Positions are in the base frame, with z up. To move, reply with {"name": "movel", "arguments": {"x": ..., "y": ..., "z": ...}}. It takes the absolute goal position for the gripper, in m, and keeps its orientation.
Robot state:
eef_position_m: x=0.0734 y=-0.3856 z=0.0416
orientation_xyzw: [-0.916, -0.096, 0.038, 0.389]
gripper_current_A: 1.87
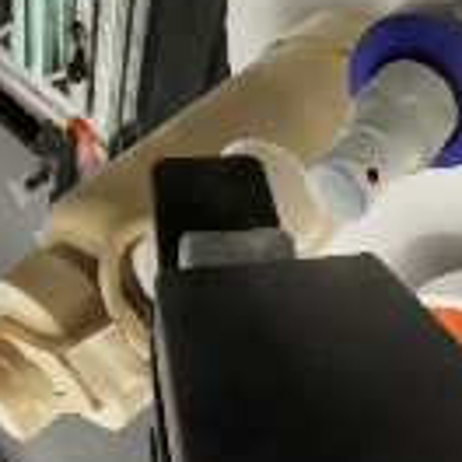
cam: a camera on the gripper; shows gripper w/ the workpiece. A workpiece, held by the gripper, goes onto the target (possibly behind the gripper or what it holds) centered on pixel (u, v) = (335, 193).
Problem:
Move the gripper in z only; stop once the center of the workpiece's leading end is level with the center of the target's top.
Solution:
{"name": "movel", "arguments": {"x": 0.0734, "y": -0.3856, "z": 0.0247}}
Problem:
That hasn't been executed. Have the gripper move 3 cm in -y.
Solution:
{"name": "movel", "arguments": {"x": 0.0734, "y": -0.4156, "z": 0.0416}}
